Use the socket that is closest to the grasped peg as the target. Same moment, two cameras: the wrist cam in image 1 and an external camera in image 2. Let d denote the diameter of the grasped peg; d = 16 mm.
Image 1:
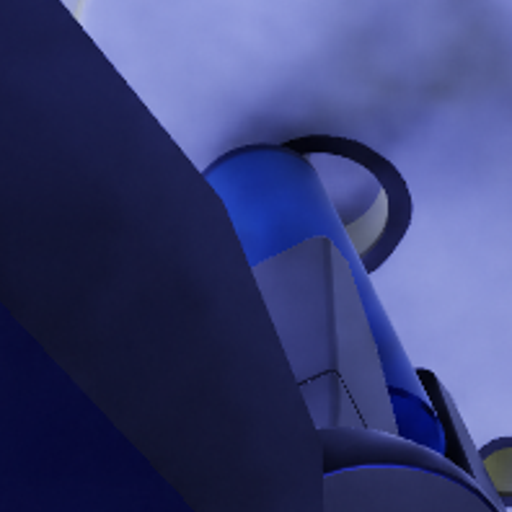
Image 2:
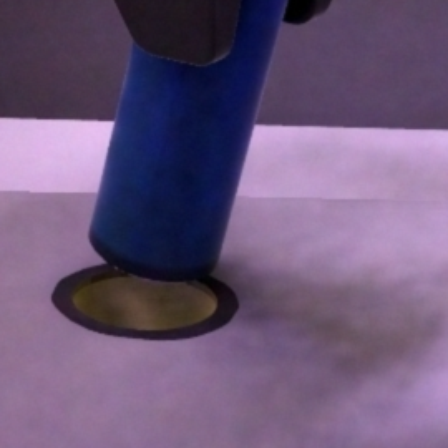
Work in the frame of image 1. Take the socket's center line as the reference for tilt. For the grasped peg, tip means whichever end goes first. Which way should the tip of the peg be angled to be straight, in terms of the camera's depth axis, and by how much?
Toward the camera, 5.5°
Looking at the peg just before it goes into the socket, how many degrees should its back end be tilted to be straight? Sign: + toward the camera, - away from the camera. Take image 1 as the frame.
-5.5°
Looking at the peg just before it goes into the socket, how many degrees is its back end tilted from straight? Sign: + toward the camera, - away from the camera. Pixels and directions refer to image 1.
+5.5°
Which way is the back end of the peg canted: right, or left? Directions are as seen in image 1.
It's canted right.
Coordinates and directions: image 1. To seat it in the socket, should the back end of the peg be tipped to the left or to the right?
left
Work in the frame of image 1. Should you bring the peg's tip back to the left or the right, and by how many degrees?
The right, 10.4°
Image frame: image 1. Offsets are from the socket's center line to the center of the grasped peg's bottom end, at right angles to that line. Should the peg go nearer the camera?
No
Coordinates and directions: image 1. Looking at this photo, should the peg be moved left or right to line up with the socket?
It should be moved right.
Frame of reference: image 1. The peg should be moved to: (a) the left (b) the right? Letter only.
b
